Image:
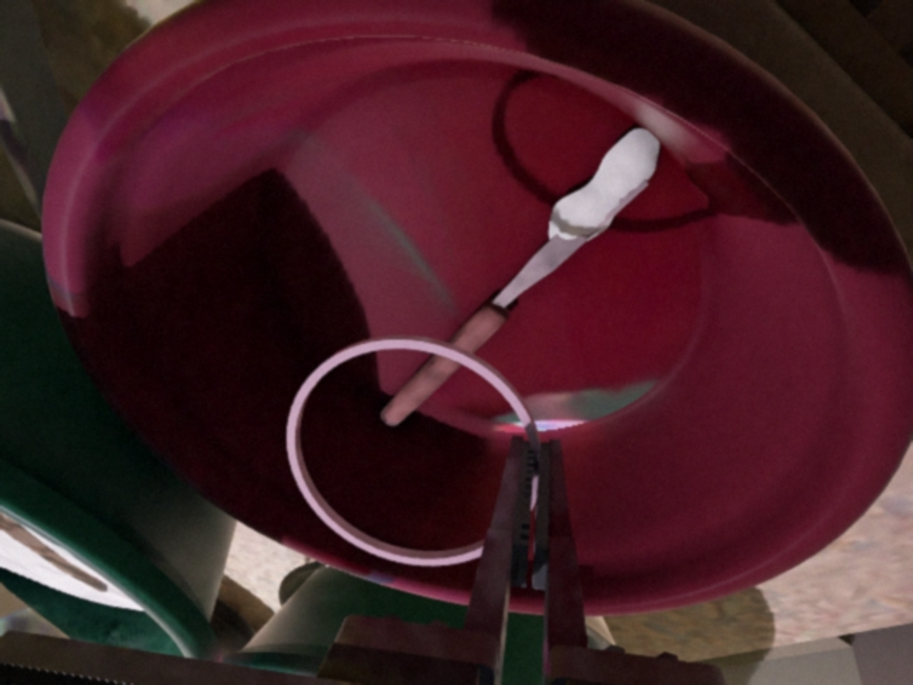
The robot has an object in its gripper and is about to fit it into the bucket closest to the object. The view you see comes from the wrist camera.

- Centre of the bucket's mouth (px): (427, 425)
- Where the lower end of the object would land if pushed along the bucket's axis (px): (434, 392)
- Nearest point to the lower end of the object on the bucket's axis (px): (406, 486)
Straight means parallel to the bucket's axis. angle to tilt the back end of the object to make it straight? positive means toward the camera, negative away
-22°
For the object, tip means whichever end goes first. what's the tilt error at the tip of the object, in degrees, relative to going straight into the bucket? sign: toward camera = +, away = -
-22°
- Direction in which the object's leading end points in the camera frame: [0.16, -0.36, 0.92]
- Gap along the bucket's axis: 2.9 cm
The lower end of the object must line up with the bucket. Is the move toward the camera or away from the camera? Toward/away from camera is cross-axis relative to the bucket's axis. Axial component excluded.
Away
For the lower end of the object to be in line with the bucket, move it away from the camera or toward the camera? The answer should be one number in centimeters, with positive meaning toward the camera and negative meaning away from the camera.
-2.1
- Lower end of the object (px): (413, 455)
